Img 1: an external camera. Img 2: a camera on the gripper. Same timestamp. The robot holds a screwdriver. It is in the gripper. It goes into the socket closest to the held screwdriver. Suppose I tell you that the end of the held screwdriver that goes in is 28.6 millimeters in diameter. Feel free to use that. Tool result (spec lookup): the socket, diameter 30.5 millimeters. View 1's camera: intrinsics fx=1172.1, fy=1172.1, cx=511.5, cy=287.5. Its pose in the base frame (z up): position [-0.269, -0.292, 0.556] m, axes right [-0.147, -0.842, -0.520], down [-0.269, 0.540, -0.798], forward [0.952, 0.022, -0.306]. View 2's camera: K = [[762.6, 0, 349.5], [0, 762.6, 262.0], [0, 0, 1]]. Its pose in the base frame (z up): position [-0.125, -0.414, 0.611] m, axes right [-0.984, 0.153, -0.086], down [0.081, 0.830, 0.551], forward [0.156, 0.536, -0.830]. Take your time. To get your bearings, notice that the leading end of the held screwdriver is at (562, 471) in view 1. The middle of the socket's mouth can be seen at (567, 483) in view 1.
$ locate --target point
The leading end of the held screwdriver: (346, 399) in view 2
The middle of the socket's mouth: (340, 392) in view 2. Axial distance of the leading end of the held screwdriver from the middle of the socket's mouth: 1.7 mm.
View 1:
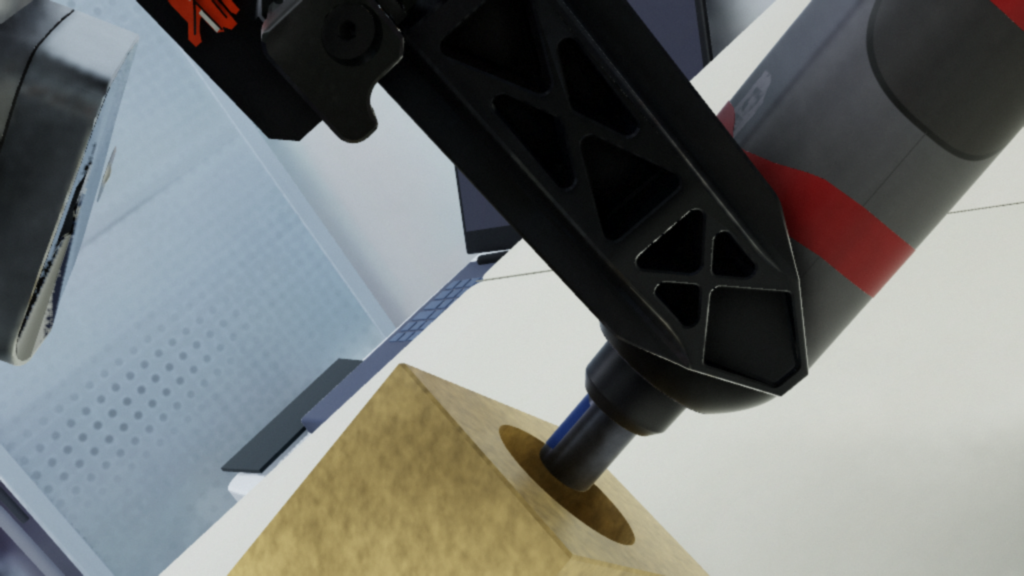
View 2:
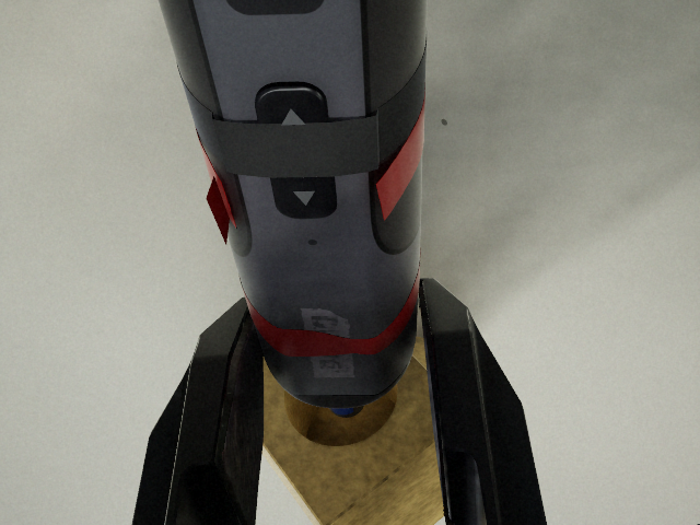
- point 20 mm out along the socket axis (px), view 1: (642, 395)
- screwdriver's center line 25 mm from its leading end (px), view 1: (657, 362)
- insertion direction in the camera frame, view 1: [-0.63, 0.77, 0.12]
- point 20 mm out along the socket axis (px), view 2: (325, 353)
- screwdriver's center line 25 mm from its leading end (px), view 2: (341, 353)
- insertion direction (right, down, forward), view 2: [0.17, 0.61, 0.77]
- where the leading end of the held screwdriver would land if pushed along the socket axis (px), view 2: (347, 402)
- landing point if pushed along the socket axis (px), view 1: (556, 479)

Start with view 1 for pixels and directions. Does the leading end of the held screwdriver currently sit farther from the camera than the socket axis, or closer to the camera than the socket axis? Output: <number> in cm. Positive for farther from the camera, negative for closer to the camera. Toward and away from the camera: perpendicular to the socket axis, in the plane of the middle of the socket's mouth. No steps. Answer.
-0.31

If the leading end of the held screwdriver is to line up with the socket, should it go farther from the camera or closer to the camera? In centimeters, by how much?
0.31 cm farther

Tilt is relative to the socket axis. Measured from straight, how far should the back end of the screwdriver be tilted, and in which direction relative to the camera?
8°, away from the camera

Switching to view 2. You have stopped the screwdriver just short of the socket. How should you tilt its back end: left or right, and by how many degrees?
Left, 6°

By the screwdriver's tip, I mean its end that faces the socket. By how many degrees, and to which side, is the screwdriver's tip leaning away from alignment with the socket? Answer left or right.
6 degrees, left
